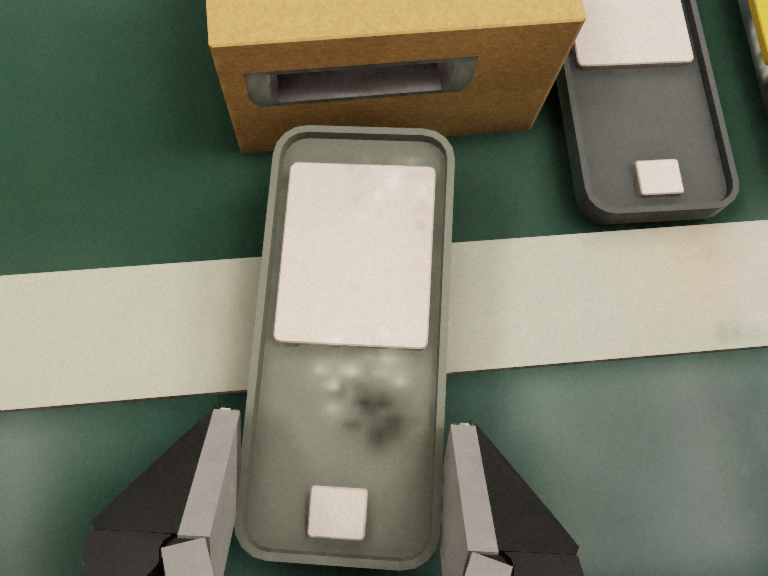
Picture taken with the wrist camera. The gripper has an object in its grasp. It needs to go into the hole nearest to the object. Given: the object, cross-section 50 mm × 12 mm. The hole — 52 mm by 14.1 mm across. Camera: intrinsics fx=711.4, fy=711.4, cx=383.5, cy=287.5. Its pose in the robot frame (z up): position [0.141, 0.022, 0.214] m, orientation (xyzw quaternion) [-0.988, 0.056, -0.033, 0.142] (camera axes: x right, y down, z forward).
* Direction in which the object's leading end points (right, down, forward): [0.06, -0.97, 0.24]
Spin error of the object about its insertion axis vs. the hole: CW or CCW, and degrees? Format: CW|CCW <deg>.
CCW 6
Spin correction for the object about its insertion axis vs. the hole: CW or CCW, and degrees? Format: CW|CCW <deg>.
CW 6
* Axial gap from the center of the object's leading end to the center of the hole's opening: 14.7 mm
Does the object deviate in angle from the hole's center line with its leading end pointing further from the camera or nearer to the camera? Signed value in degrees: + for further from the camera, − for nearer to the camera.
-2
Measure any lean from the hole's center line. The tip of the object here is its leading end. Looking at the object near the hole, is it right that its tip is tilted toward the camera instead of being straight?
Yes
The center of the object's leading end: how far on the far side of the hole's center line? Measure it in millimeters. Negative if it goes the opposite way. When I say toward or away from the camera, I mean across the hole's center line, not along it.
4.0
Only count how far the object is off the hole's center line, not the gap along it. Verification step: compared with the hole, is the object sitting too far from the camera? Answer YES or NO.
YES
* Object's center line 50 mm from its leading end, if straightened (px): (388, 305)
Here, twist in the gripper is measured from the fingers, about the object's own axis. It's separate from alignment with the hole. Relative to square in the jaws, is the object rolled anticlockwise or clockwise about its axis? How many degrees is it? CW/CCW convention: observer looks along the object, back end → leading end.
Anticlockwise, 8°
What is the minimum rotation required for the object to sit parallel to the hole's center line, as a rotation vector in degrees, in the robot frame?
[-3, 0, 10]
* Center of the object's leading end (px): (366, 135)
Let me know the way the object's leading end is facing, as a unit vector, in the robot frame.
[0.18, 0.98, 0.05]
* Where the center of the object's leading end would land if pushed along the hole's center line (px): (361, 90)
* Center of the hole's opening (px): (361, 82)
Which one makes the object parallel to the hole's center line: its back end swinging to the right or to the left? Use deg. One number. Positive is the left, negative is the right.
-10
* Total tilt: 11°
